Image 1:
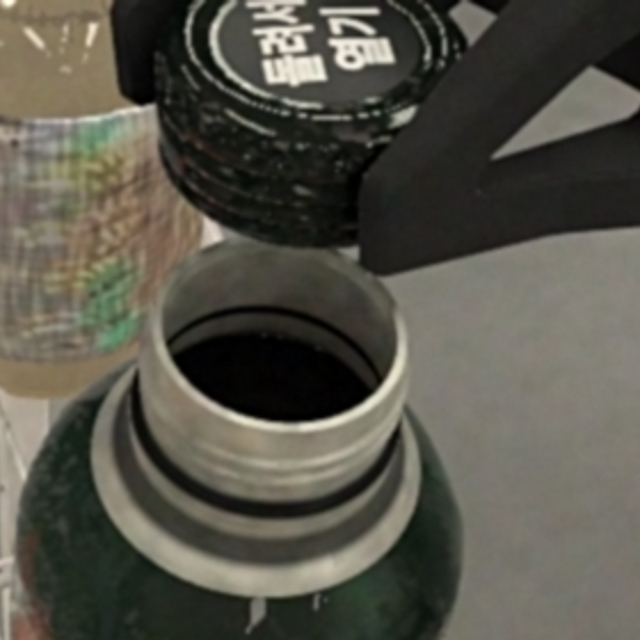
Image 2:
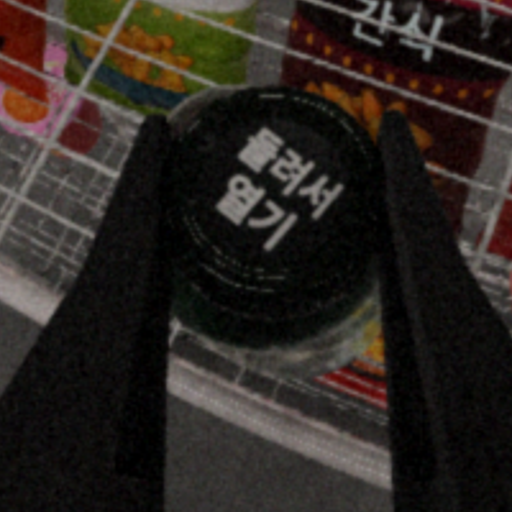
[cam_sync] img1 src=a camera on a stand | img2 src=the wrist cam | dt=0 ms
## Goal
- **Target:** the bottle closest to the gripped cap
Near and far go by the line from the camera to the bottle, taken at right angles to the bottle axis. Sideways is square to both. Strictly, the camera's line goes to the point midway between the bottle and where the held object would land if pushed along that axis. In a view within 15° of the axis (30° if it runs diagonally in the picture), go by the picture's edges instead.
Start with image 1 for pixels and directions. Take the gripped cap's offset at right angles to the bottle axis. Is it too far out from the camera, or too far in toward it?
Too far out from the camera, 18.9 mm.
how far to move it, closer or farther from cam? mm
closer, 18.9 mm
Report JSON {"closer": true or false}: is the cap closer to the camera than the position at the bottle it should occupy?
{"closer": false}
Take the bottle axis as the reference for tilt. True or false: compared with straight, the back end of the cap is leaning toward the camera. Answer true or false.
false
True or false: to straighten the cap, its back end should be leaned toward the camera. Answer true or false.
true
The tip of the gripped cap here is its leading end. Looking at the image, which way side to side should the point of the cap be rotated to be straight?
Left
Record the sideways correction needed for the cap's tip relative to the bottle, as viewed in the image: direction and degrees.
Left, 5.8°
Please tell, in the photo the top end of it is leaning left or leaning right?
left
